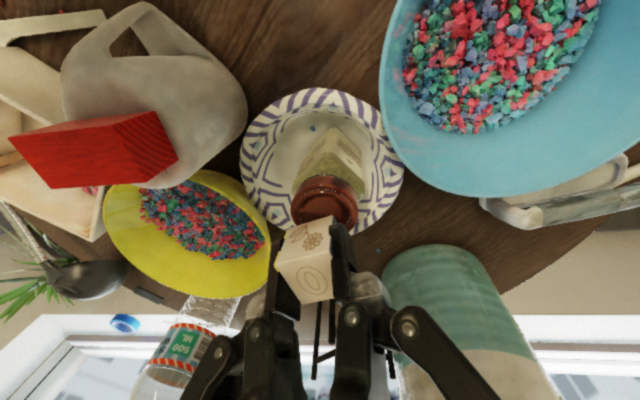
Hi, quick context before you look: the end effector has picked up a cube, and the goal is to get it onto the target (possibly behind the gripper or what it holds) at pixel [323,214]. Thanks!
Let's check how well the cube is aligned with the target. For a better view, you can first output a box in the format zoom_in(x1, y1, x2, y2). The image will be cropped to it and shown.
zoom_in(240, 130, 430, 320)
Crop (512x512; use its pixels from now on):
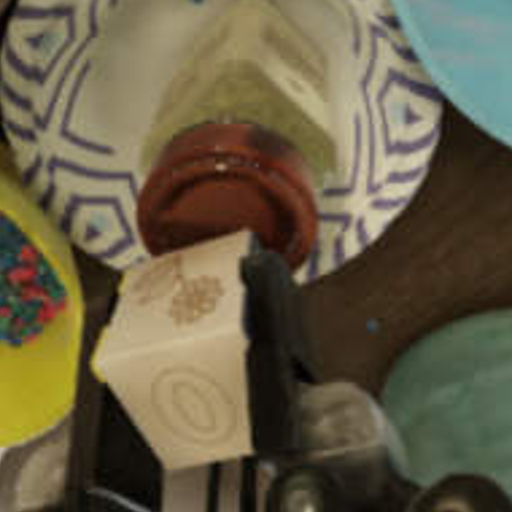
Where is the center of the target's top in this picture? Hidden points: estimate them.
[225, 227]
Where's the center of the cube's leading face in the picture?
[215, 299]
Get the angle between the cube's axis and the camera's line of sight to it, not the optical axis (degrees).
40°
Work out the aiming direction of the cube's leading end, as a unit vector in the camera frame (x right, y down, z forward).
[0.11, -0.49, 0.87]
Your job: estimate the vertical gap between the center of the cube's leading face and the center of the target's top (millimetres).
18 mm
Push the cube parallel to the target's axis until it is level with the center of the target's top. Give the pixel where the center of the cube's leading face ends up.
[222, 248]
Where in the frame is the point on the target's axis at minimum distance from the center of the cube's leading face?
[218, 277]
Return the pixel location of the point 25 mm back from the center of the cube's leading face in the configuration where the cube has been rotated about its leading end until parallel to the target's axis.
[202, 392]
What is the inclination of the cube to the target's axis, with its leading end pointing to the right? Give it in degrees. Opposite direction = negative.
1
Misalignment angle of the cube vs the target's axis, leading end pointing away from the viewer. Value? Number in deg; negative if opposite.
4
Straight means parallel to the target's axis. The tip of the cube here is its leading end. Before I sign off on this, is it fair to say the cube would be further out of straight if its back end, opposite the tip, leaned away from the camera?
No
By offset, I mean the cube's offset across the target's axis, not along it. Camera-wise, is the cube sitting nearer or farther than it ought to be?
farther
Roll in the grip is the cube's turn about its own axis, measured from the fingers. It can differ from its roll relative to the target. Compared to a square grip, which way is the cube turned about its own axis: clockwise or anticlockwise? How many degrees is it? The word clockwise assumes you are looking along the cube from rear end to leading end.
0°
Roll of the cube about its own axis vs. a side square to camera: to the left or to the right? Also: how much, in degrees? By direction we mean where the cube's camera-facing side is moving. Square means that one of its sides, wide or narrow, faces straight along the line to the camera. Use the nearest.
Left, 31°
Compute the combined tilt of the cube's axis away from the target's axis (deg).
4°
